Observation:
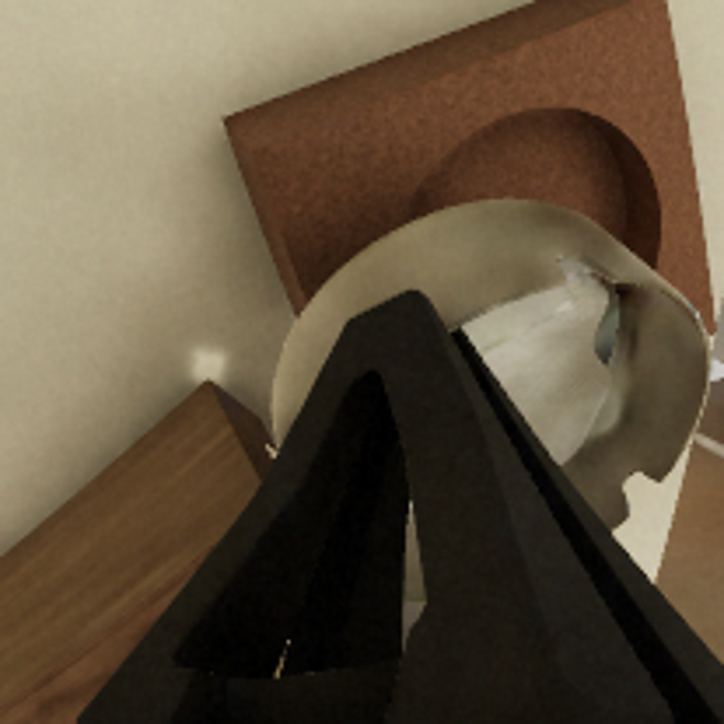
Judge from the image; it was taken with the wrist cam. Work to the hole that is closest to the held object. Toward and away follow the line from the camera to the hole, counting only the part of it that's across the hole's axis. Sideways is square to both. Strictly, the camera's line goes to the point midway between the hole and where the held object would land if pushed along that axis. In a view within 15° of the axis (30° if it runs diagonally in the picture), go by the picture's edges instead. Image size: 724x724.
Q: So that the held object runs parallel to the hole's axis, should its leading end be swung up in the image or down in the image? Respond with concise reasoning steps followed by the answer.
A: Leading end at (463, 368)
10 mm back along its center line: (483, 397)
If it were straight, that would be at (486, 390)
The difference has a component of 7.4 px down in the image
At about 4.99 px/mm, that's 7.4 / 4.99 = 1.5 mm
Its back end leans asin(1.5 / 10) = 9° that way, so its leading end points up in the image
Answer: Down

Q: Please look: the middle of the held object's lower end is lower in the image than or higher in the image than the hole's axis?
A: Lower

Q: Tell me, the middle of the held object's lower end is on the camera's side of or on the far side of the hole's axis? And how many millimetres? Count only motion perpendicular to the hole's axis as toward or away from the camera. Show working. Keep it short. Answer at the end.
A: Leading end at (463, 368), hole at (535, 267)
Gap along the axis ≈ 28.0 mm
Pushed straight in, it lands at (409, 315)
Its miss has a component of 67.6 px towards the camera
Scale that way ≈ 3.28 px/mm
Offset = 67.6 / 3.28 = 20.6 mm
Answer: 20.6 mm to the camera's side
